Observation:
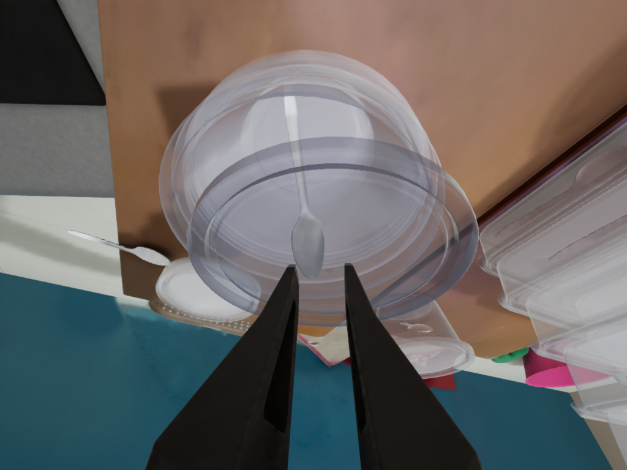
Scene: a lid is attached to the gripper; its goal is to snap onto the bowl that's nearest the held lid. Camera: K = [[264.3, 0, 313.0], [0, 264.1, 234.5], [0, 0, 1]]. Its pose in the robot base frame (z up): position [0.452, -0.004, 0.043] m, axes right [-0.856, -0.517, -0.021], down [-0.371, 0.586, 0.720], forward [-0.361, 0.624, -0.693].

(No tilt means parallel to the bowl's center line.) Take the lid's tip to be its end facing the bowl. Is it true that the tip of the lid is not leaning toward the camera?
No
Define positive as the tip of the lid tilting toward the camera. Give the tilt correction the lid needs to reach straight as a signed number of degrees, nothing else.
-3
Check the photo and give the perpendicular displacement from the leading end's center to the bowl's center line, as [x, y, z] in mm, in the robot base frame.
[17.3, -5.5, 0.0]
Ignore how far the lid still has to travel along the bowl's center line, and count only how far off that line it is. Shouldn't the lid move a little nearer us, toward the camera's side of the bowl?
Yes
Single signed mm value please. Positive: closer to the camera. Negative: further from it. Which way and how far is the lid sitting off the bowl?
-14
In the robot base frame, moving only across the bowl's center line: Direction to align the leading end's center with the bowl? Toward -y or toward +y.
-y
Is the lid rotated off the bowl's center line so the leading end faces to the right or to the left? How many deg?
0 degrees
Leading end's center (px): (328, 259)
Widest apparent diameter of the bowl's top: 288 px
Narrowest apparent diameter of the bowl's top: 218 px
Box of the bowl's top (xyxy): [157, 81, 445, 299]
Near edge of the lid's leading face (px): (338, 136)
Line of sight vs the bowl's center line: 45 degrees
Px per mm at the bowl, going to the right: 2.3
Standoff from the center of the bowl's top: 0.005 m
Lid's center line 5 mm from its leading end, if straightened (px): (329, 268)
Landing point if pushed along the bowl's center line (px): (328, 251)
